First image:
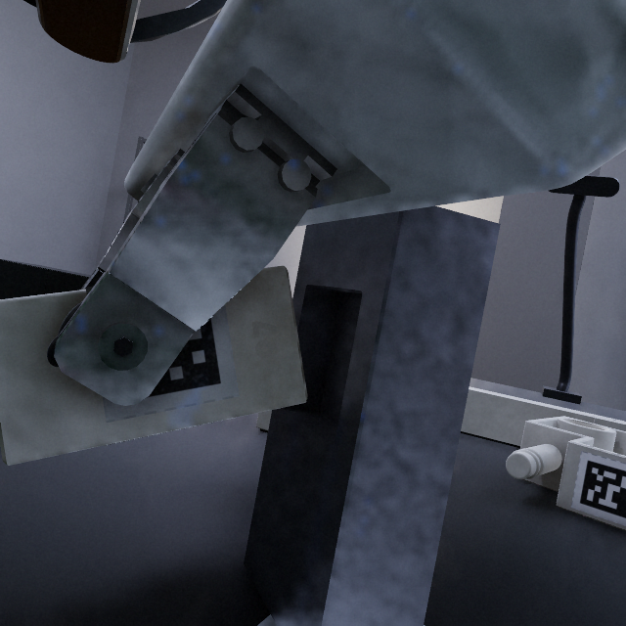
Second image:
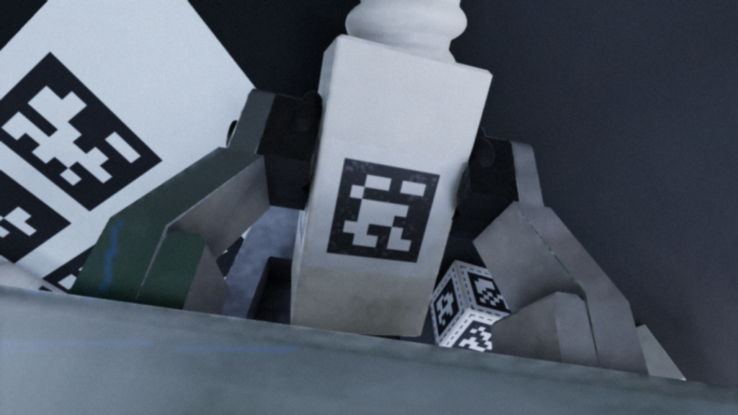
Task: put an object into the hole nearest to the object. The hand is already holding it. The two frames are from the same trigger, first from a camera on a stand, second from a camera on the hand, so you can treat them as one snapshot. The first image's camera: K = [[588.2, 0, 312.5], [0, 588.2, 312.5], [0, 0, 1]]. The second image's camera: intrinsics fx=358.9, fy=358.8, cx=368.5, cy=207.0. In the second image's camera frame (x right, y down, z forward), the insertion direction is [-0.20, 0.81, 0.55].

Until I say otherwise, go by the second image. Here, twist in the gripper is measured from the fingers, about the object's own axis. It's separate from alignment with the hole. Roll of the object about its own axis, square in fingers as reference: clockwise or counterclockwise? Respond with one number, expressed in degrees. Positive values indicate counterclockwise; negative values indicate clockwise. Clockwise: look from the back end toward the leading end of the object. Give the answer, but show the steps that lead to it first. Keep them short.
Across its leading end, its midline runs from [290, 295] to [403, 302]
Square in the fingers, that would run from [291, 290] to [404, 307]
So it's rolled about 9° counterclockwise
Answer: 9
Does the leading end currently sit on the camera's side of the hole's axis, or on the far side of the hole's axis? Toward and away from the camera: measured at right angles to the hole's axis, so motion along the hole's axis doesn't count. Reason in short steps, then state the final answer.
The second image: leading end at [349, 299], hole at [313, 304]
The first image: leading end at [278, 335], hole at [318, 356]
Let g be the gap along the axis, d the offset away from the second image's camera, and s the offset to the right in the second image
s ≈ 9.0 mm
In the second image it looks 2.7 mm out along the axis: 0.65 g + 0.76 d - 0.05 s = 2.7
In the first image it looks 10.2 mm out along the axis: 0.92 g + 0.06 d + 0.39 s = 10.2
Solving: g = 7.4 mm, d = -2.2 mm
Answer: Camera's side
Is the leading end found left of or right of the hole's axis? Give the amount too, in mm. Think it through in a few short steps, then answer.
Leading end at [349, 299], hole at [313, 304]
Gap along the axis ≈ 7.5 mm
Pushed straight in, it lands at [344, 317]
Its miss has a component of 32.8 px right
Scale that way ≈ 3.65 px/mm
Offset = 32.8 / 3.65 = 9.0 mm
Answer: Right, 9.0 mm
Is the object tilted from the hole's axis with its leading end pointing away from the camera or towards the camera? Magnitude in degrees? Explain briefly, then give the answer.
If it were straight, the object would be seen about 42° from end-on
It's seen about 60° from end-on
Its back end leans 60 - 42 = 18° away from the camera, so its leading end points towards the camera
Answer: Towards, 18 degrees
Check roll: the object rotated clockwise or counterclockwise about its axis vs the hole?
Counterclockwise
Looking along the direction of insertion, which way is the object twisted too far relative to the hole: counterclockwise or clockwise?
counterclockwise
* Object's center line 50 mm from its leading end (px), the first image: [51, 372]
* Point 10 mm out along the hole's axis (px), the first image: [277, 350]
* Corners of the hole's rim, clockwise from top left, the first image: [306, 283], [363, 290], [333, 447], [283, 409]
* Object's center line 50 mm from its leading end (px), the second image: [389, 103]
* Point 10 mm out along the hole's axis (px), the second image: [317, 279]
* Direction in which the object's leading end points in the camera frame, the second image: [-0.19, 0.94, 0.27]
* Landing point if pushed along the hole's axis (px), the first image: [307, 339]
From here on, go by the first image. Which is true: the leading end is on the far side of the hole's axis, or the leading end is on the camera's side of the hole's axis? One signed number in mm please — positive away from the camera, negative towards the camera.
8.6
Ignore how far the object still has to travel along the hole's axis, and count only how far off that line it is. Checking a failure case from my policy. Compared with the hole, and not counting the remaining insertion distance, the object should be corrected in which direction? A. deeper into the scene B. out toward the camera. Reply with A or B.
B
